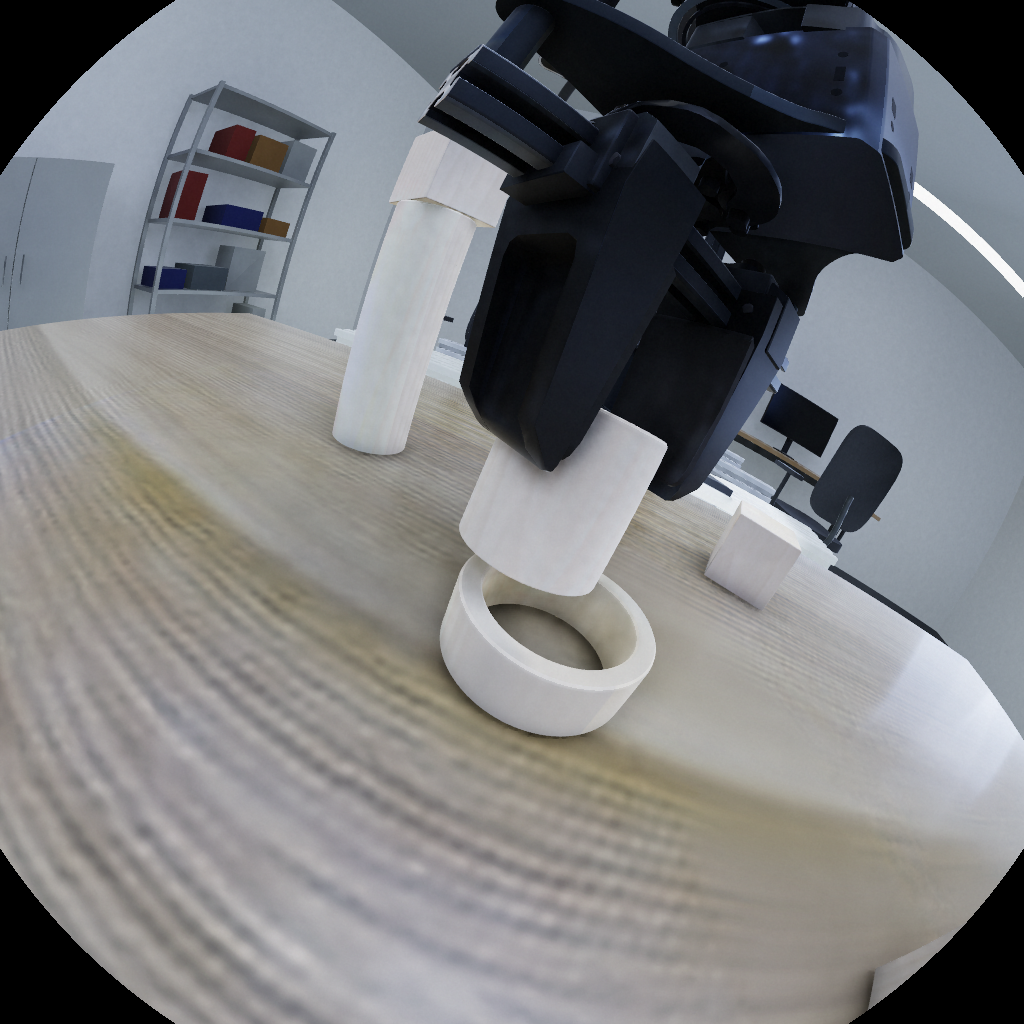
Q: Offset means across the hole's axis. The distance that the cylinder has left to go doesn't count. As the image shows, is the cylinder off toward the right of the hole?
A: No

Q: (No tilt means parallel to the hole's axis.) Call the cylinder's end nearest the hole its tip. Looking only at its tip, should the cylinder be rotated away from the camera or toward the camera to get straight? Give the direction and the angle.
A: Away from the camera, 8°

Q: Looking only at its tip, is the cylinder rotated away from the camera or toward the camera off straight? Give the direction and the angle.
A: Toward the camera, 8°

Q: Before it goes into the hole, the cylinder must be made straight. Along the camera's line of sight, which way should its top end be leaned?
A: Toward the camera

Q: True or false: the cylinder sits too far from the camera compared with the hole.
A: True

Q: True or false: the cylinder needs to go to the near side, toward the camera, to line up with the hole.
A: True

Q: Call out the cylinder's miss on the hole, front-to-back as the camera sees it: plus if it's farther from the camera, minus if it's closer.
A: +3.8 mm
